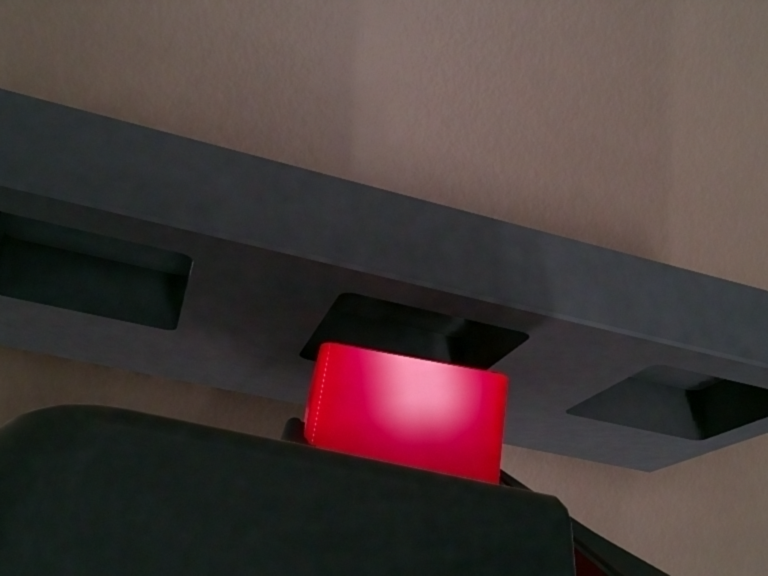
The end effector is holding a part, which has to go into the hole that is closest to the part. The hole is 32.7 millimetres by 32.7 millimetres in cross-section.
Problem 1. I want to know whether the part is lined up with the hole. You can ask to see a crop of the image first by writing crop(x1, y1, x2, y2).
crop(260, 120, 630, 490)
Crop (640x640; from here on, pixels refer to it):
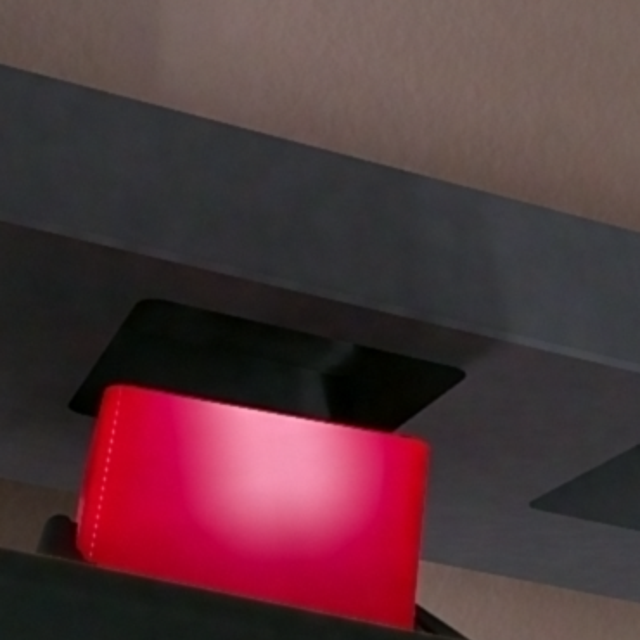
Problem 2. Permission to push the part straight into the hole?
No. Swing the part's tail end 2 degrees right and 3 degrees closer to the camera, pivoting on its leading end. Roll it 9 degrees clockwise, as seen from its tail end. Then slide it straight in.
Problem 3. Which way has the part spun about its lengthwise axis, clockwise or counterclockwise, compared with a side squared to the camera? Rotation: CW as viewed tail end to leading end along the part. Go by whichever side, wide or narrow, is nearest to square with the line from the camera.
Clockwise
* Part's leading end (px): [244, 455]
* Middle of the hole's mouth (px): [254, 392]
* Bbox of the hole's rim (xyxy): [63, 294, 474, 469]
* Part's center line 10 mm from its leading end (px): [231, 553]
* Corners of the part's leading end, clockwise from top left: [106, 380], [434, 439], [356, 515], [85, 467]
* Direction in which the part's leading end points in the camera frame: [0.14, -0.91, 0.39]
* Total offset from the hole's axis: 0.4 mm
